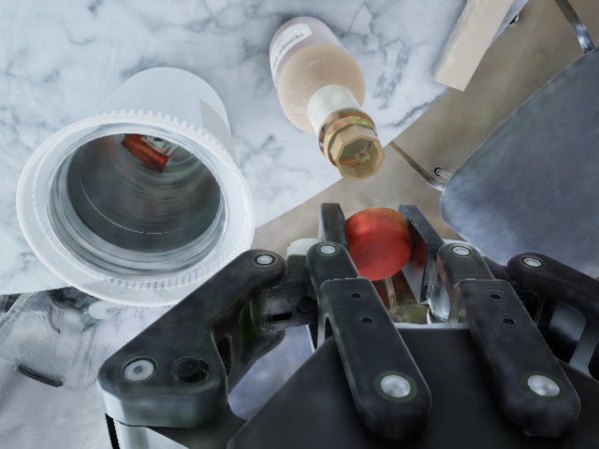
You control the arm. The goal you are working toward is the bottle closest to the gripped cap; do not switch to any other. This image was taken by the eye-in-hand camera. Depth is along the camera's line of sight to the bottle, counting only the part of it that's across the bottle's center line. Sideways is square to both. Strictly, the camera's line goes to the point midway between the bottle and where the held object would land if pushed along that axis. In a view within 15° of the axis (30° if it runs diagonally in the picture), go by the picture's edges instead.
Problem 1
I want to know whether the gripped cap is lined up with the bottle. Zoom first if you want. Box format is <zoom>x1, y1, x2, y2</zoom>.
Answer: <zoom>220, 140, 410, 330</zoom>
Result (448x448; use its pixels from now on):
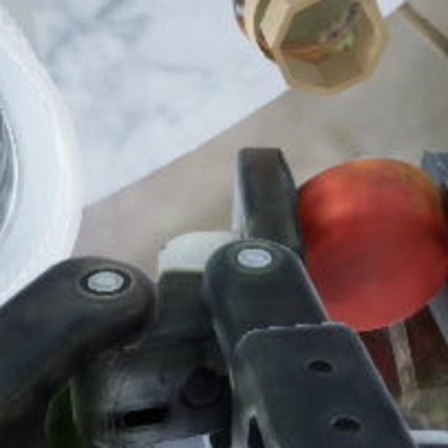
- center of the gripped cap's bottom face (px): (357, 219)
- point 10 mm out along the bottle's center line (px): (346, 70)
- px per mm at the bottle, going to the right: 5.9
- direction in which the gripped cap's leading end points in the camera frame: [-0.05, -0.62, 0.78]
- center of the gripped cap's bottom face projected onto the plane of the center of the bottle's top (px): (311, 119)
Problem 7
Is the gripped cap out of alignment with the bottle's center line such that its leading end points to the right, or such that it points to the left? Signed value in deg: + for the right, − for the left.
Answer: 6
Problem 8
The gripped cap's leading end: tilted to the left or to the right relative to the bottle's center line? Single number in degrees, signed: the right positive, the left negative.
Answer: 6
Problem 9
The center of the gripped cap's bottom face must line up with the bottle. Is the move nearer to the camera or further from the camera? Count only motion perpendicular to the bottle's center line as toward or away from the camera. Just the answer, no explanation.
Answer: nearer
